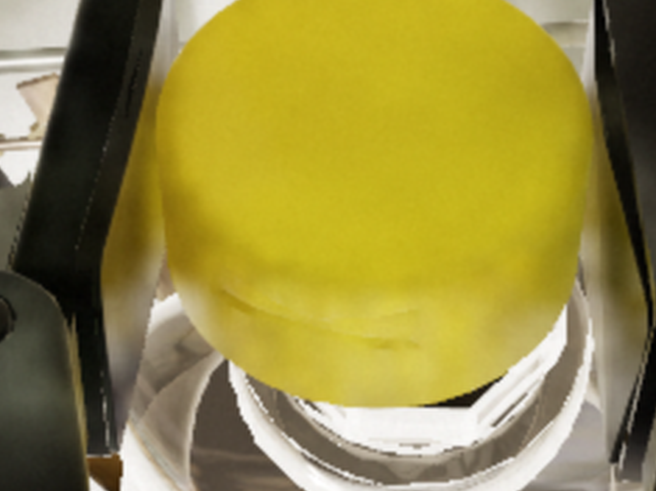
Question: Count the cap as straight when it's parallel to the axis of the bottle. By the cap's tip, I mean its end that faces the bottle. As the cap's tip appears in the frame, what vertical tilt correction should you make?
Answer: Tip tilted up
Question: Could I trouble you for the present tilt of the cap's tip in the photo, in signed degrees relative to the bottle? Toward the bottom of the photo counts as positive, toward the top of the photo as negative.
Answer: +25°
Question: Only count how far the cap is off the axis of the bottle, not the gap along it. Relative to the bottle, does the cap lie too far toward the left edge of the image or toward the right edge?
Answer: It lies too far toward the left edge.
